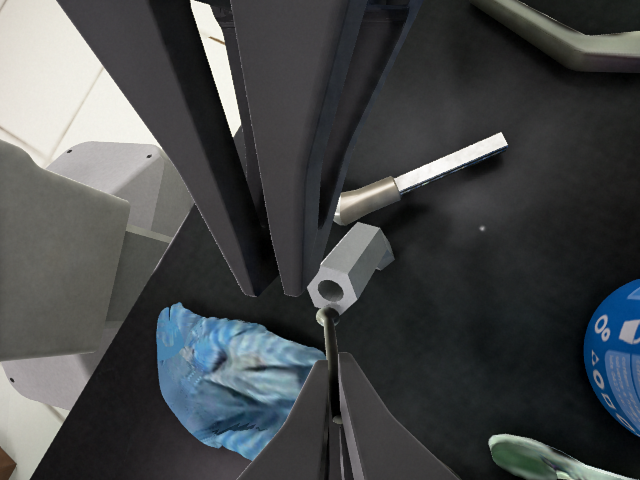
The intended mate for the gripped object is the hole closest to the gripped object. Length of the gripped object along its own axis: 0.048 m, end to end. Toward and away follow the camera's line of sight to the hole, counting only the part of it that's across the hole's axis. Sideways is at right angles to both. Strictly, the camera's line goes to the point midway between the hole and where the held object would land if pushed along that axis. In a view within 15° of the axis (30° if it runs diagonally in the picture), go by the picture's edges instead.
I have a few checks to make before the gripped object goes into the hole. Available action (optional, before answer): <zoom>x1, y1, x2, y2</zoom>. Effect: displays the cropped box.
<zoom>250, 250, 380, 380</zoom>
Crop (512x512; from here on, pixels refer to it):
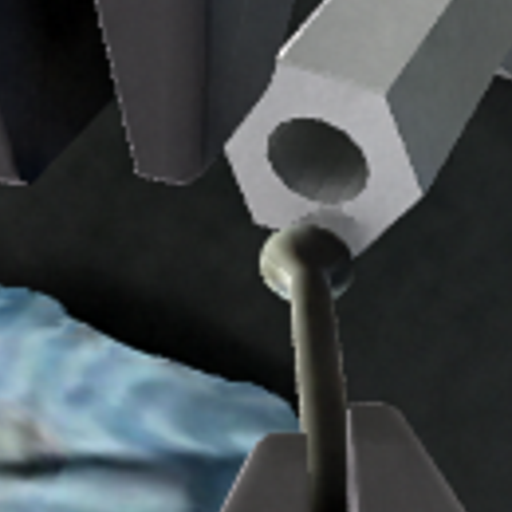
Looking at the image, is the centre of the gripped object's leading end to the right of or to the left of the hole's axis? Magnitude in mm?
Right, 4.1 mm
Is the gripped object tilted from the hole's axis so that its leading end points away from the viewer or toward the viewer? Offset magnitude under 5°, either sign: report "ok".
Away
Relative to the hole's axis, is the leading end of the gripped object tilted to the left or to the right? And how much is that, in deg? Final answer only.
Left, 17°
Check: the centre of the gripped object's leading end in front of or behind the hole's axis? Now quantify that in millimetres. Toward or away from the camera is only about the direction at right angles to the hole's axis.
Behind, 7.0 mm
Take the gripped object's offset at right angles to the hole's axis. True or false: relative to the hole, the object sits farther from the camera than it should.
True
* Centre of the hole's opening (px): [317, 161]
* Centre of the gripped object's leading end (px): [307, 258]
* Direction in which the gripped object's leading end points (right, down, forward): [0.00, -0.34, 0.94]
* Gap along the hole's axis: 2.8 mm
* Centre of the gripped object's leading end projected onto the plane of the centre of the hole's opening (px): [318, 242]
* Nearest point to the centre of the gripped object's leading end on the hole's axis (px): [306, 176]
